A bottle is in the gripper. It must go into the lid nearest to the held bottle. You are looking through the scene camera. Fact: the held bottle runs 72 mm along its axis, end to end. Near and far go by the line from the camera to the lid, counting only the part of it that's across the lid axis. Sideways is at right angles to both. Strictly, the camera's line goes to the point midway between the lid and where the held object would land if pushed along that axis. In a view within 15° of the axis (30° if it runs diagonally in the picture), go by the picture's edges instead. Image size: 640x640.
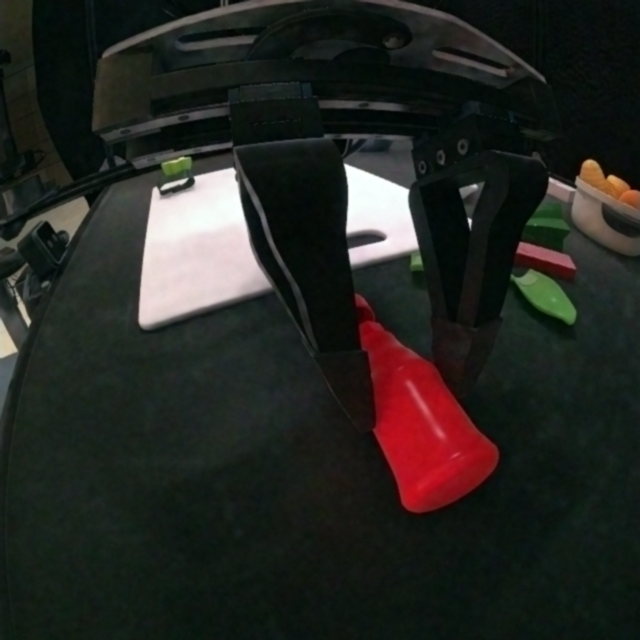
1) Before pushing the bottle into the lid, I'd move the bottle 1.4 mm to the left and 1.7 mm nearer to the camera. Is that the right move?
Not yet. That move goes the wrong way. Tilt the bottle's rear end 2 deg nearer to the camera, pivoting on its leading end. Move the bottle 1.4 mm to the left and 1.7 mm further from the camera. Then guide it straight in.
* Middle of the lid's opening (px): [354, 324]
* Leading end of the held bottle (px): [365, 336]
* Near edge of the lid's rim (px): [346, 310]
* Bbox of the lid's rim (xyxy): [335, 307, 372, 340]
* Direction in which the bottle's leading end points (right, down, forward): [-0.26, -0.54, 0.80]
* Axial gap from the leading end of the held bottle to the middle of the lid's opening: 12.9 mm
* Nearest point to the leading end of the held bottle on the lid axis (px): [364, 340]
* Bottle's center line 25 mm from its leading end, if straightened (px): [390, 376]
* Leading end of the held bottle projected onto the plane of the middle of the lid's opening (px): [355, 320]
